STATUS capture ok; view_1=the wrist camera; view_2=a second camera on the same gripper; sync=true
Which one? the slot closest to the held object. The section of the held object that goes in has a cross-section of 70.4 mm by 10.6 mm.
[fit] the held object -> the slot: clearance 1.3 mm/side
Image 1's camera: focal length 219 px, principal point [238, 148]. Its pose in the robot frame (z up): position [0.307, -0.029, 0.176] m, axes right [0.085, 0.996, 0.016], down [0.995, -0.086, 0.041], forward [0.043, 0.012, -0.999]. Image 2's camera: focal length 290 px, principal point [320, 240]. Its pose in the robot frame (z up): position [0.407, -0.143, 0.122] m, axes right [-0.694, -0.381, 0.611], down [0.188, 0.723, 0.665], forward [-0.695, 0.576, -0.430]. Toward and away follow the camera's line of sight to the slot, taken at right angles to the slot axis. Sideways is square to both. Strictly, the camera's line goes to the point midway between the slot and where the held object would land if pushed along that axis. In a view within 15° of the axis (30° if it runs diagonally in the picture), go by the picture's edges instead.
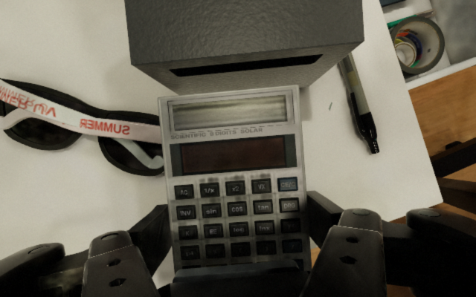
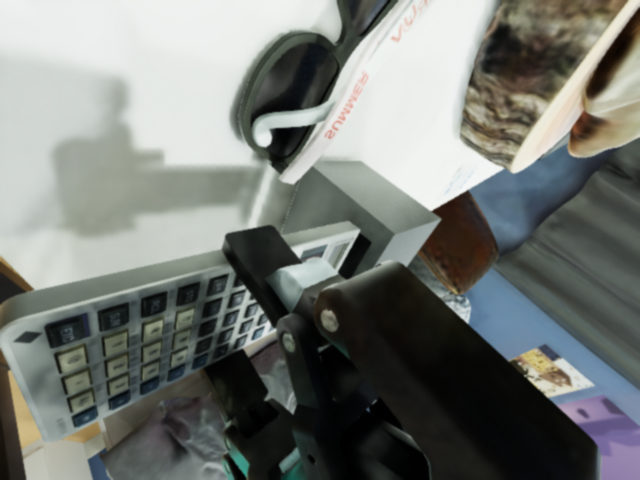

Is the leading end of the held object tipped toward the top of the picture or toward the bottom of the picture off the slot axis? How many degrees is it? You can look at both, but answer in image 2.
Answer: 0°
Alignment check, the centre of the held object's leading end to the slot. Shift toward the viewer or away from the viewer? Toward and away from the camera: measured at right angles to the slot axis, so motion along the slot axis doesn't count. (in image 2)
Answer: Away
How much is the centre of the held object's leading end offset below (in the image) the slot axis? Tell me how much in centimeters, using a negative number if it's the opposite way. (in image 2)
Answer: -0.72
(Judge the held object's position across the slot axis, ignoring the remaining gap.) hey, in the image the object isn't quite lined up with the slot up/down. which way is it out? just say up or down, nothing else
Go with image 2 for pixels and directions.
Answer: up
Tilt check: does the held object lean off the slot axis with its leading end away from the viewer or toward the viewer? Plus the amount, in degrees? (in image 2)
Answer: 0°
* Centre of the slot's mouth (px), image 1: [244, 66]
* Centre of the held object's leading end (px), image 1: [227, 92]
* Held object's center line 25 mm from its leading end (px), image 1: [231, 141]
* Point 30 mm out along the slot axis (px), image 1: [249, 126]
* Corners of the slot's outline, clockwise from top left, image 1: [168, 69], [323, 54], [314, 63], [177, 77]
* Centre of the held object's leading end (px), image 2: [330, 269]
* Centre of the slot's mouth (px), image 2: [339, 278]
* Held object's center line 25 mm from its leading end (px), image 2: [300, 281]
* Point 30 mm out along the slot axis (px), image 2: [306, 292]
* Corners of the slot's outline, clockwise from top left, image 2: [356, 228], [371, 242], [326, 319], [314, 306]
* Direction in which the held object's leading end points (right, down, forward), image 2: [0.69, -0.19, 0.70]
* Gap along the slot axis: 1.15 cm
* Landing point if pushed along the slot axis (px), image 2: [342, 264]
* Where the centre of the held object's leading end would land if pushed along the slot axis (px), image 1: [225, 70]
